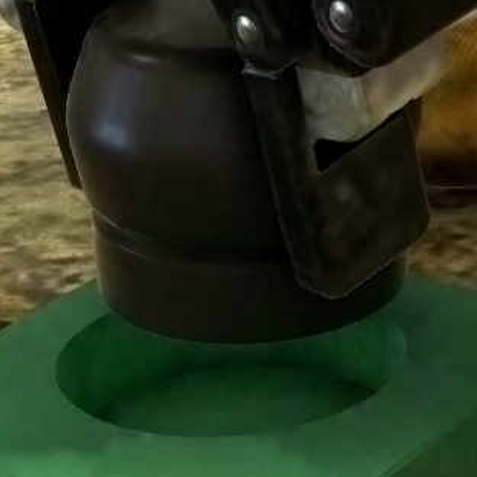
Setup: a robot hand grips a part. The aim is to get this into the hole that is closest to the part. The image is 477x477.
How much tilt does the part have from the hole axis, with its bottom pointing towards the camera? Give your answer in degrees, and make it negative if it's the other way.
-1.1
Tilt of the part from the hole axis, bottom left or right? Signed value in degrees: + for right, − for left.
-1.3
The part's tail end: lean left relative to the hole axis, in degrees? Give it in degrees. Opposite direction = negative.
-1.3
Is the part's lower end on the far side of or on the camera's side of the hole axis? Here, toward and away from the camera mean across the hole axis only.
Far side
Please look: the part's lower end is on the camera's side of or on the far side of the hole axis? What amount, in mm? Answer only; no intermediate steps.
Far side, 7.2 mm
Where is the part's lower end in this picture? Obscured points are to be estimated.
(251, 278)
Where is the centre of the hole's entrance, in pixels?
(228, 353)
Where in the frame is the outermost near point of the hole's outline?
(233, 436)
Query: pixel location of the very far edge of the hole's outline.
(223, 283)
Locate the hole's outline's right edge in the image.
(407, 340)
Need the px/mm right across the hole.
6.6
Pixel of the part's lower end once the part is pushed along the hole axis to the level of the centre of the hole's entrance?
(255, 331)
